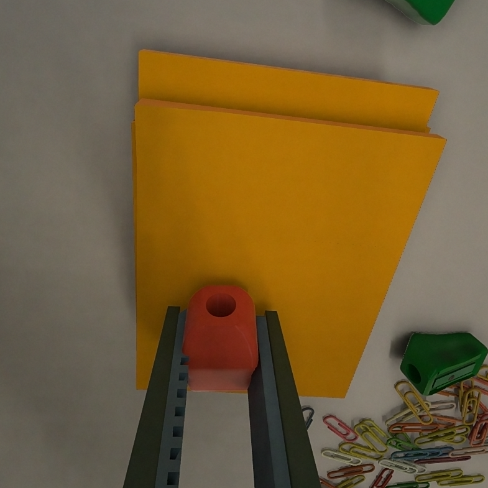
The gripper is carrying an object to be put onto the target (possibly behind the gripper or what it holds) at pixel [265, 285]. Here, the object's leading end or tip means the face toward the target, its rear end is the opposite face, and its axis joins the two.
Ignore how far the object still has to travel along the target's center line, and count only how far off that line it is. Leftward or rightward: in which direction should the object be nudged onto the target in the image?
Rightward
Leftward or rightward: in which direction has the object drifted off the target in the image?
Leftward
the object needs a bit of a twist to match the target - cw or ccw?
cw
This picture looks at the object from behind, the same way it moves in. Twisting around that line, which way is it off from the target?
Counterclockwise.
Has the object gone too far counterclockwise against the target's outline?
Yes
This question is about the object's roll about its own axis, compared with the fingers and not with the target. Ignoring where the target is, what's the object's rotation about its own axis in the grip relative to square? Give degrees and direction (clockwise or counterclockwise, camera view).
5° counterclockwise
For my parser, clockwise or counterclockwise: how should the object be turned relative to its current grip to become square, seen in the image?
clockwise
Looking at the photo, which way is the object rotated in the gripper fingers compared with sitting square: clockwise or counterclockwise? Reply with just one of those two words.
counterclockwise
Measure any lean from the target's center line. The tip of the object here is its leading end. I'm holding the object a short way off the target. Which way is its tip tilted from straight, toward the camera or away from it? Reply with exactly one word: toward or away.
toward
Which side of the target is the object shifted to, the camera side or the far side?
The far side, 12.0 mm.
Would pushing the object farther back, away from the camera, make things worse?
Yes
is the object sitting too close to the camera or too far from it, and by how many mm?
too far from the camera, 12.0 mm
